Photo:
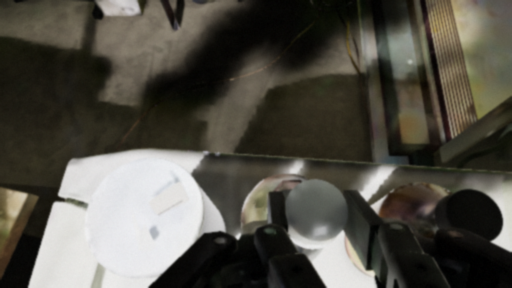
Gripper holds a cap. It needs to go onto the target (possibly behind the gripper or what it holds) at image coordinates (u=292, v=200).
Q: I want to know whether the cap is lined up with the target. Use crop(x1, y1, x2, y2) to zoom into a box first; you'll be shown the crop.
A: crop(230, 148, 370, 288)
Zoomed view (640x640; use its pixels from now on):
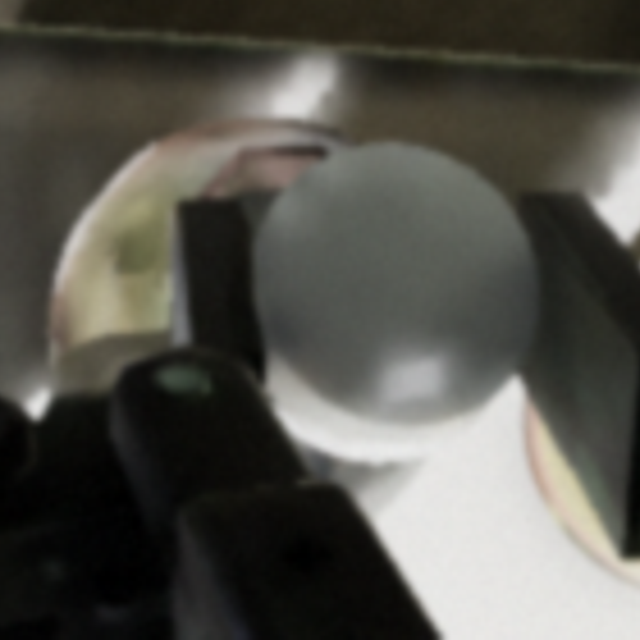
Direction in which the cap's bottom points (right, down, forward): [-0.02, 0.43, 0.90]
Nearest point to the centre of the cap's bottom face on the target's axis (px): (292, 228)
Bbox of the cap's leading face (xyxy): [235, 193, 503, 461]

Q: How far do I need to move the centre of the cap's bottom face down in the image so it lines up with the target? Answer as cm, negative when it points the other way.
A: -1.09
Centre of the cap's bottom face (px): (369, 322)

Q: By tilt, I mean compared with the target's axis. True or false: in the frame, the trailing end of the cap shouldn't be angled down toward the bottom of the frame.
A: False
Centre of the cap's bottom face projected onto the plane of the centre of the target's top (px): (361, 332)
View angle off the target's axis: 12°
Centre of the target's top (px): (287, 241)

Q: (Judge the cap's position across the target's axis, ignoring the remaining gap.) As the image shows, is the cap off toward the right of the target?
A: Yes

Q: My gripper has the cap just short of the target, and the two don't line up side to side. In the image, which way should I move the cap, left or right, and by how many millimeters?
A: Left, 8.3 mm
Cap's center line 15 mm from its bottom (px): (392, 290)

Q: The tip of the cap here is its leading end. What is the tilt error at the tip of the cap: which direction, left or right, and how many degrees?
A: Left, 3°
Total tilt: 5°
